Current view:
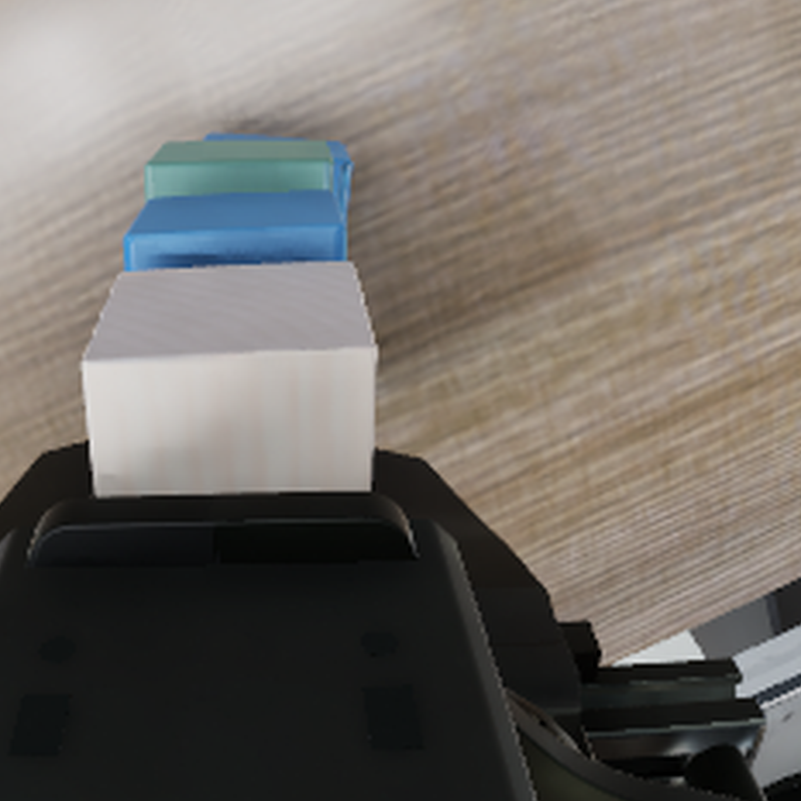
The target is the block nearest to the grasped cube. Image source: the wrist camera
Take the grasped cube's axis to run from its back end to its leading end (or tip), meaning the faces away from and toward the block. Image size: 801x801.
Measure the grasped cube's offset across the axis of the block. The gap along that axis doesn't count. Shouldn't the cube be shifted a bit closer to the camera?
Yes

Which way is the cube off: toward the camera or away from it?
Away from the camera, 2.1 mm.

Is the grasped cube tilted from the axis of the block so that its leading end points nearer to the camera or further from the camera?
Nearer

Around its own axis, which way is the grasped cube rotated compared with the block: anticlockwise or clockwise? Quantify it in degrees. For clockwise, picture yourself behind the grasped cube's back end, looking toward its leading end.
Clockwise, 0.4 degrees

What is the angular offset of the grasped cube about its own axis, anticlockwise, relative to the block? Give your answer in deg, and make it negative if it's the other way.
-0.4

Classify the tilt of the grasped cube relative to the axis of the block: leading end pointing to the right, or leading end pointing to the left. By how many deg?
Right, 0.2 degrees
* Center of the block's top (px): (240, 447)
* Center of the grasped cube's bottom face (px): (241, 474)
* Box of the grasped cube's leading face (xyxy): [117, 261, 353, 648]
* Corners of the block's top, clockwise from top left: (119, 231), (348, 225), (343, 630), (151, 634)
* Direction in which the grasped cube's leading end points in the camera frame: [-0.01, -0.53, 0.85]
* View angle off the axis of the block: 23.6 degrees
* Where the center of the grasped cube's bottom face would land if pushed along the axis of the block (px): (241, 460)
